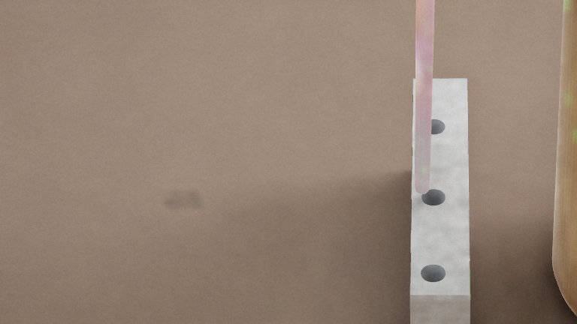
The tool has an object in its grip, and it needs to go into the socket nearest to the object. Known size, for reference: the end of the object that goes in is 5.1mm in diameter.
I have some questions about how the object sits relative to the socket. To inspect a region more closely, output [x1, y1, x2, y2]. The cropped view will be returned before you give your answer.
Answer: [360, 110, 470, 220]
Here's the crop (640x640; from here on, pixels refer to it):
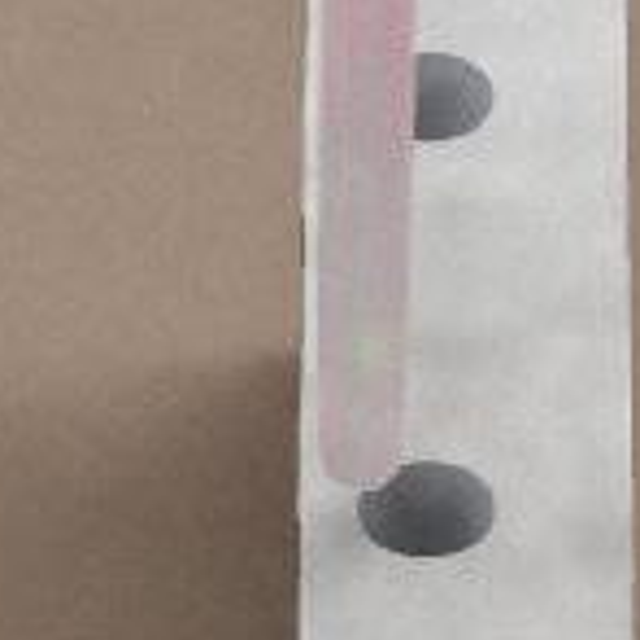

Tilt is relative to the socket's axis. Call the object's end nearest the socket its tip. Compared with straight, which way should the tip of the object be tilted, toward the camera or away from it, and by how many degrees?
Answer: Away from the camera, 14°

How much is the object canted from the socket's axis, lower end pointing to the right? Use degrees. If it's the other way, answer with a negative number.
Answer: -1

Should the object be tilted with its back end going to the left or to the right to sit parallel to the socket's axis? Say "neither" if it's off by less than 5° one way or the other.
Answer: neither

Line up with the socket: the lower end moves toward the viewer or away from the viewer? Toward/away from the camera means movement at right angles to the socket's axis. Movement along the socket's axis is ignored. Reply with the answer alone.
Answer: Away

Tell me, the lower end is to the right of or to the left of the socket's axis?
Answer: Left

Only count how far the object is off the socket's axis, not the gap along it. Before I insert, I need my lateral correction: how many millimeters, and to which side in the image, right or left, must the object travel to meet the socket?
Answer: 3.5 mm, right

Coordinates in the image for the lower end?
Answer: (360, 479)

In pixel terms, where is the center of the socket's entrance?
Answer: (426, 509)

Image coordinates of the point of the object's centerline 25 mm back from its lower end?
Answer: (367, 64)

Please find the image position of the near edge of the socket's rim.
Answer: (426, 558)

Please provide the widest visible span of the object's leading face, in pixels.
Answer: 84 px

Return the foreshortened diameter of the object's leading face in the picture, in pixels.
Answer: 41 px

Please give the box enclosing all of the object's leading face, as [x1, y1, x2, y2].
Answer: [318, 458, 402, 500]

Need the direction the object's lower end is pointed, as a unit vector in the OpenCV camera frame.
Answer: [0.02, 0.88, 0.48]

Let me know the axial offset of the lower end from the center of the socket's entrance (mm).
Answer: 2.9 mm

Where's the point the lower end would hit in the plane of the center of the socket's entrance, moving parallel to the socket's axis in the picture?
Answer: (360, 519)
